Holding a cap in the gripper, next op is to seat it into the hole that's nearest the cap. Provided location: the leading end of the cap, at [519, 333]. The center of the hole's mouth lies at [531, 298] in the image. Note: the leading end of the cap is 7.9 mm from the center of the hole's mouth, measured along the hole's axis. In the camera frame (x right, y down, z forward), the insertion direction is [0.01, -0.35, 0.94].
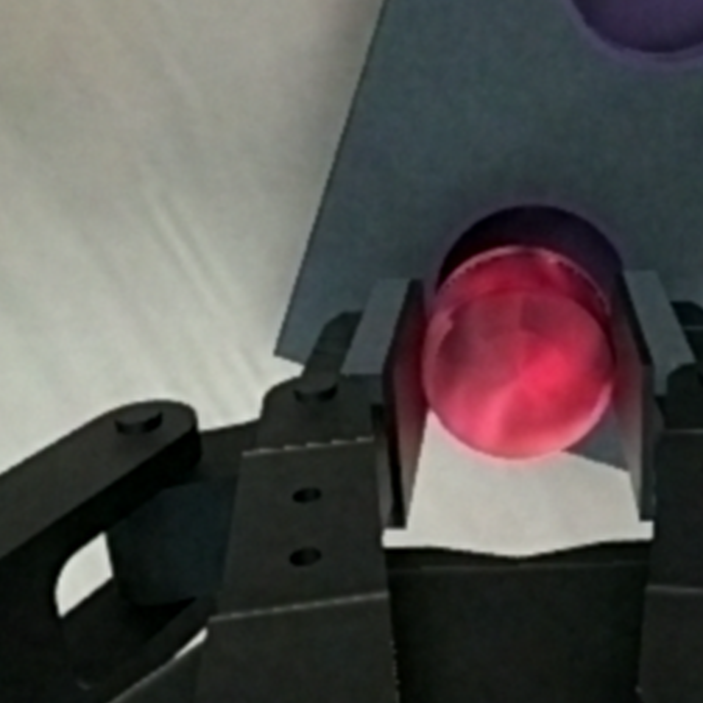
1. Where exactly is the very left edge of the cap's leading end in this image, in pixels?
[426, 333]
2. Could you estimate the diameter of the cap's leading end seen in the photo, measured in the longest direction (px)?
183
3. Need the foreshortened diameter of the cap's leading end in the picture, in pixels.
168
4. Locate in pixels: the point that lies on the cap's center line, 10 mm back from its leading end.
[518, 359]
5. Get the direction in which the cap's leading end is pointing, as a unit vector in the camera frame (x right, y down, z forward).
[0.01, -0.35, 0.94]
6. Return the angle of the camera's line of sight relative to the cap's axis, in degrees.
24
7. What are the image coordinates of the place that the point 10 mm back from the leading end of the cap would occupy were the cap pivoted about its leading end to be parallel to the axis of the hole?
[518, 359]
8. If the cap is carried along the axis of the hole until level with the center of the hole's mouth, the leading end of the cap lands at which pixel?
[519, 314]
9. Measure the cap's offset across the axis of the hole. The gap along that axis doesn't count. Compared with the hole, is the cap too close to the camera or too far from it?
Too far
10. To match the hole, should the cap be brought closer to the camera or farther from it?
Closer
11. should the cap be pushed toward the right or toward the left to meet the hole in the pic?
toward the right
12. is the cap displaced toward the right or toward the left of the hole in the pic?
toward the left
